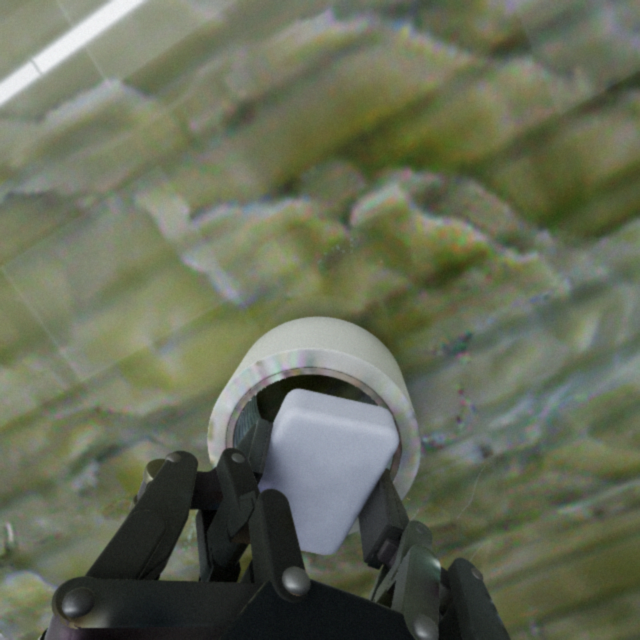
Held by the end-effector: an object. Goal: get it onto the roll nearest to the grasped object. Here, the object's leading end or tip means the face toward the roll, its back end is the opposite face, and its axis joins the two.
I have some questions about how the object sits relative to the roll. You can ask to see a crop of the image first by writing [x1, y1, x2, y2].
[150, 250, 500, 600]
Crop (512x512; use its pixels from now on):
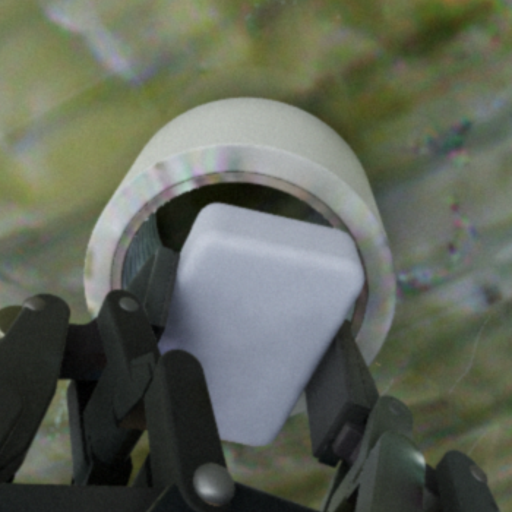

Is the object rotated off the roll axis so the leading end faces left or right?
Left

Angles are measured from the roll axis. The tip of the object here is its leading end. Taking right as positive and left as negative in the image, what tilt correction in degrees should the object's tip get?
3°

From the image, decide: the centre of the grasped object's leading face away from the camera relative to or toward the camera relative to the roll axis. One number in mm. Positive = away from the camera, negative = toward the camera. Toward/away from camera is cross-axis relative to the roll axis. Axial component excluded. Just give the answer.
0
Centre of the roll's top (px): [238, 292]
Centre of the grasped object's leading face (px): [239, 302]
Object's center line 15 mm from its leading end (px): [238, 332]
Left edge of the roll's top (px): [82, 272]
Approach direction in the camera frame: [0.05, -0.26, 0.96]
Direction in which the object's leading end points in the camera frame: [0.00, -0.27, 0.96]
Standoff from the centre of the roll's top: 5 mm
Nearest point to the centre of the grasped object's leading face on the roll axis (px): [237, 301]
